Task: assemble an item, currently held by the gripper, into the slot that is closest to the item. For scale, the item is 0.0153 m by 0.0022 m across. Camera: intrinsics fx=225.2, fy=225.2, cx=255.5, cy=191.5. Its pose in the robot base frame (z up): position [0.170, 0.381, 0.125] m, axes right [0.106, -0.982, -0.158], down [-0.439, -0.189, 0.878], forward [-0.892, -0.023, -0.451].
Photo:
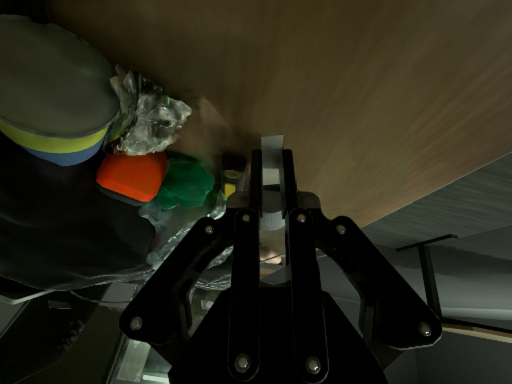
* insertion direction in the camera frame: [0.04, 0.46, 0.89]
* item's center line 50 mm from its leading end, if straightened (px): [270, 139]
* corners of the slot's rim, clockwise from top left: [259, 184], [281, 187], [280, 191], [258, 189]

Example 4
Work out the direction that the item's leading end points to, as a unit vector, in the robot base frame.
[-0.99, -0.13, -0.03]
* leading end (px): [269, 183]

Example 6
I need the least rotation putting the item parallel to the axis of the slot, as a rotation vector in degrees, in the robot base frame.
[0, 2, 1]

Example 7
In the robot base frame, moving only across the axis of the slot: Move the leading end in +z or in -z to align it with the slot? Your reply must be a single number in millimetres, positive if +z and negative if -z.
2
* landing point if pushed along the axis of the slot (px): [269, 186]
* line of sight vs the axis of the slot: 28 degrees

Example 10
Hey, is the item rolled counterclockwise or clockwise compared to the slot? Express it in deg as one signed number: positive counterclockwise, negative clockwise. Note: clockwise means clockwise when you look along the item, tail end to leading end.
14

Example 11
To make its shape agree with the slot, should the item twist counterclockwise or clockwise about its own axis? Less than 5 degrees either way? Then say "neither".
clockwise
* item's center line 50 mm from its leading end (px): [272, 141]
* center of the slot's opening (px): [269, 188]
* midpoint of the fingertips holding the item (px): [271, 157]

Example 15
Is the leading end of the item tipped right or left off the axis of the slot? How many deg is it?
left, 1 degree

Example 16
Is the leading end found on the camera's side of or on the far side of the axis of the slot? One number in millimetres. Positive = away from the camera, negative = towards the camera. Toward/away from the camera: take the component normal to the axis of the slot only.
2

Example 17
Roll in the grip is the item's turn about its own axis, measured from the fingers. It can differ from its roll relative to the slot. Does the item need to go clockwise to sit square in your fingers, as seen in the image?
Yes

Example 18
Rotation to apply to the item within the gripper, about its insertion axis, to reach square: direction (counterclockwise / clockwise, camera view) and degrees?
clockwise, 6°
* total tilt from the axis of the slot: 2 degrees
